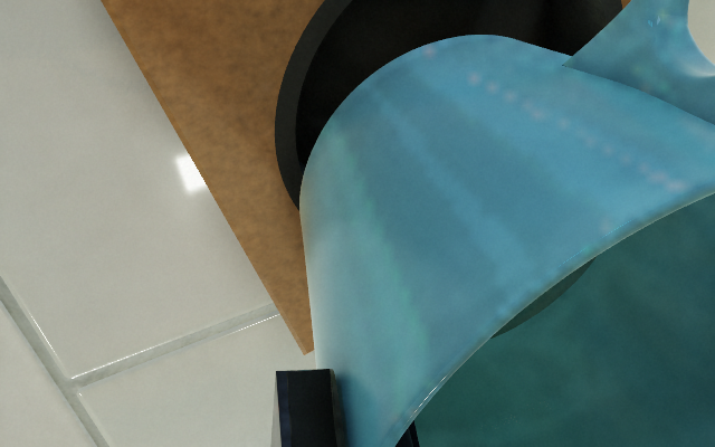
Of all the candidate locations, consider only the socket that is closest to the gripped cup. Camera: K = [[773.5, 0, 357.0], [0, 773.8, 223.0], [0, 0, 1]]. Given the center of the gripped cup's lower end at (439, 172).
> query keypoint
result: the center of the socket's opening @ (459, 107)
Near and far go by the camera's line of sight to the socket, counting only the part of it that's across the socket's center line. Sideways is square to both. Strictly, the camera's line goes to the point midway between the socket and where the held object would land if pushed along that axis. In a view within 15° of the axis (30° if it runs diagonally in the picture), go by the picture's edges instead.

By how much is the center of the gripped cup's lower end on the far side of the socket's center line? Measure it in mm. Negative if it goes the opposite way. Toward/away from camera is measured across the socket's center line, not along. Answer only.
0
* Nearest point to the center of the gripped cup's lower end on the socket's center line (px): (483, 132)
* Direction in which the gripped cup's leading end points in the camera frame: [-0.35, -0.58, 0.74]
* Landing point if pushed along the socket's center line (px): (418, 146)
